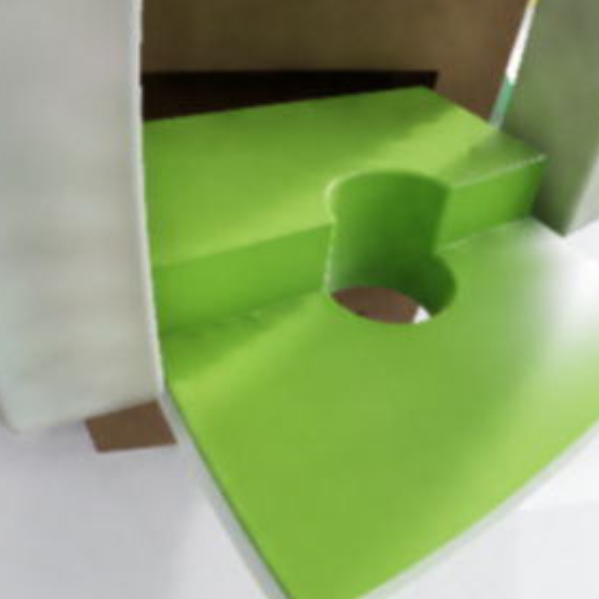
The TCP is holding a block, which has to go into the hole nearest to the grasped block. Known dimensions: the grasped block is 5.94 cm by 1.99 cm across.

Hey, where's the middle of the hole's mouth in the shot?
[270, 127]

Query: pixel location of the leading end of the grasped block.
[273, 160]

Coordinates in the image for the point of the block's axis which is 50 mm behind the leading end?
[502, 381]

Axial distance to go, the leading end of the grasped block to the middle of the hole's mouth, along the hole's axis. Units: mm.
8 mm

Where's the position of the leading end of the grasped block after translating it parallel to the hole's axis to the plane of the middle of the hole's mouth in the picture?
[262, 135]

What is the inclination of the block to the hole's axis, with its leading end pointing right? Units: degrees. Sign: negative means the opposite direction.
-12.8

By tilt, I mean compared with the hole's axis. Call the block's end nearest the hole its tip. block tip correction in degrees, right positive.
12.8

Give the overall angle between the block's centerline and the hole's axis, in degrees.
12.8°

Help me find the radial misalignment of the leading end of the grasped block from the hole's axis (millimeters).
2 mm
